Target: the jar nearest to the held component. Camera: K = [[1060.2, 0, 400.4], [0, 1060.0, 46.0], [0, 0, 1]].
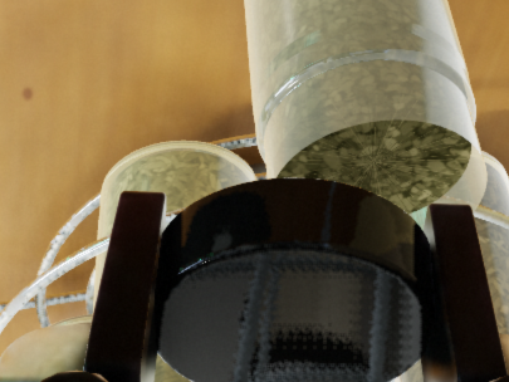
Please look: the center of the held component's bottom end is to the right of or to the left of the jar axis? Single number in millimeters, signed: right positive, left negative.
-16.0

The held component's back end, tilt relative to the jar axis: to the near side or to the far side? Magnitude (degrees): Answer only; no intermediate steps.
near side, 1°

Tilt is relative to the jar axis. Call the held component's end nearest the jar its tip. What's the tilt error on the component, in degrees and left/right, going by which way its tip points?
6° right

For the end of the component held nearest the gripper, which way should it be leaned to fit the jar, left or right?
right

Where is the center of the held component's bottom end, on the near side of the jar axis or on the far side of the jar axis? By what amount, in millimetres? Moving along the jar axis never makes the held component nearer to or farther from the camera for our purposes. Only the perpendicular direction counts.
near side, 5.0 mm

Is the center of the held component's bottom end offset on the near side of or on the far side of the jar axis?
near side

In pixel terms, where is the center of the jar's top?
(373, 161)

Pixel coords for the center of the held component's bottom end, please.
(295, 265)

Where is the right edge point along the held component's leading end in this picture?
(432, 256)

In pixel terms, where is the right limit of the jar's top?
(472, 147)

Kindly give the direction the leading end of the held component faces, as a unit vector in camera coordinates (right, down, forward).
[-0.05, -0.68, 0.73]

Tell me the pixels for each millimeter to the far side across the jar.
3.5

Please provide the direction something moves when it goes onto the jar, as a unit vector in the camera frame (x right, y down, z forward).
[-0.16, -0.68, 0.71]

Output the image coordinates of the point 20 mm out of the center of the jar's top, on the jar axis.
(389, 250)

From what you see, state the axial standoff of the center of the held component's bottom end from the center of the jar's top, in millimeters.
23.4 mm

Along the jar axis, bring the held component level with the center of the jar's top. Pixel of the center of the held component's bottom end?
(283, 157)
